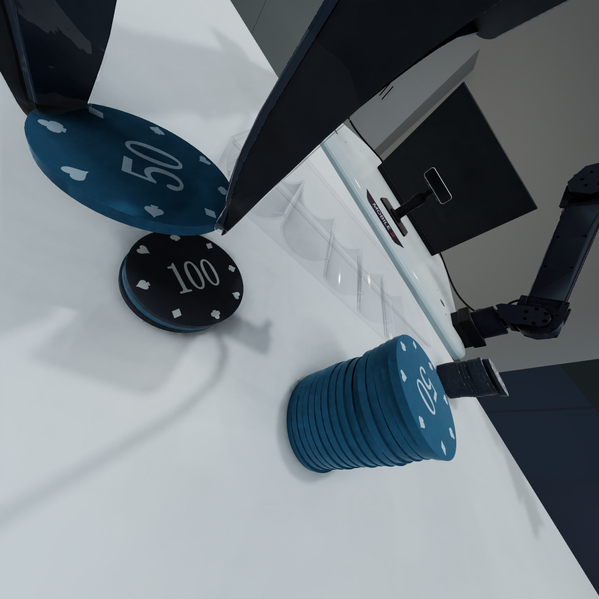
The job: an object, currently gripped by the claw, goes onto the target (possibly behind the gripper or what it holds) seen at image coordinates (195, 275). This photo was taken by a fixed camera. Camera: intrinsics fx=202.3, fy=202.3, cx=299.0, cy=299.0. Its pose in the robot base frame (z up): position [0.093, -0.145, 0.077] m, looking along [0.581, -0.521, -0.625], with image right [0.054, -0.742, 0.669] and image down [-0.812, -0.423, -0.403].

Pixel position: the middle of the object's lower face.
[154, 176]

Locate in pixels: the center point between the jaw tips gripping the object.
[152, 174]

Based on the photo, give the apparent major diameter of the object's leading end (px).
214 px

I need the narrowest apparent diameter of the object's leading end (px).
94 px

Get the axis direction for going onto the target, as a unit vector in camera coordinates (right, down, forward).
[-0.67, 0.40, 0.63]

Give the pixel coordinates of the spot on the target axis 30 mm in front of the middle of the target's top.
[233, 221]

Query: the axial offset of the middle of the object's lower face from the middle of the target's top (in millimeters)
23.9 mm

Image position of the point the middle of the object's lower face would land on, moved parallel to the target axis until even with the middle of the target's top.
[138, 234]

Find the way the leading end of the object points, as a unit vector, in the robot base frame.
[-0.05, -0.14, -0.99]

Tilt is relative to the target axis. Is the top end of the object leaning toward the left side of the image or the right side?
Left side

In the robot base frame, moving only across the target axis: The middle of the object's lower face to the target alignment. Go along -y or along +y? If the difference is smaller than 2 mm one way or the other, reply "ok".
-y

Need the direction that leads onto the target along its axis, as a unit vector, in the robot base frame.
[0.00, 0.00, -1.00]

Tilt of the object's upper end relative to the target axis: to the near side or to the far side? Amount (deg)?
Far side, 3.3°

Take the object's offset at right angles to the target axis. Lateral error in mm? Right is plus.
-19.6 mm

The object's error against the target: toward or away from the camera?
Away

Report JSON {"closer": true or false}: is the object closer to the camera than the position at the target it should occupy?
{"closer": false}
